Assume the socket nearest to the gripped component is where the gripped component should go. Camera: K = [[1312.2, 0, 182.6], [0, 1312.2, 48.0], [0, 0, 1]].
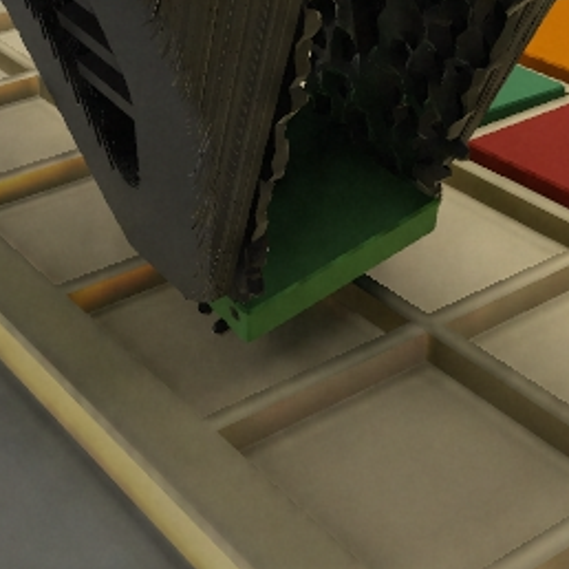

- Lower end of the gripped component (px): (267,212)
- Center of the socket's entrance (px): (233,308)
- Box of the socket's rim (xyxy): [62, 221, 414, 419]
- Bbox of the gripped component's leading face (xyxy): [102, 101, 438, 346]
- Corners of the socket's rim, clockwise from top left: (62,294), (259,221), (414,322), (201,419)
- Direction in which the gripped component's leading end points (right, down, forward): [0.02, 0.78, 0.63]
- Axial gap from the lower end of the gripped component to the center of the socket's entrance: 10.1 mm
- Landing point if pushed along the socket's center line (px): (268,292)
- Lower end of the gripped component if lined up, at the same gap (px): (231,226)
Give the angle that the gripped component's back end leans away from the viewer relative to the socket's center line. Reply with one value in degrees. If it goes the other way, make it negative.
-18
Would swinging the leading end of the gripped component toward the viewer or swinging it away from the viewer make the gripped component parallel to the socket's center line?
Toward
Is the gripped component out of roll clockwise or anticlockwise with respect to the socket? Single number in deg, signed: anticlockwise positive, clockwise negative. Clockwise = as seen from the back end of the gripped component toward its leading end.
2
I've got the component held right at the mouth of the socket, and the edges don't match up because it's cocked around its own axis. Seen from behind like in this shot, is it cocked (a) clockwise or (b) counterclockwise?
b
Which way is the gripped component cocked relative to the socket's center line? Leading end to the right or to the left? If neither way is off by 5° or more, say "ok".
ok
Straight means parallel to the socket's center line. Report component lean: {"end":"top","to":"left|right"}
{"end":"top","to":"right"}
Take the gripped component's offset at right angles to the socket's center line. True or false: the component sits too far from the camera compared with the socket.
True
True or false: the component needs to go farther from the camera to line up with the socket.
False
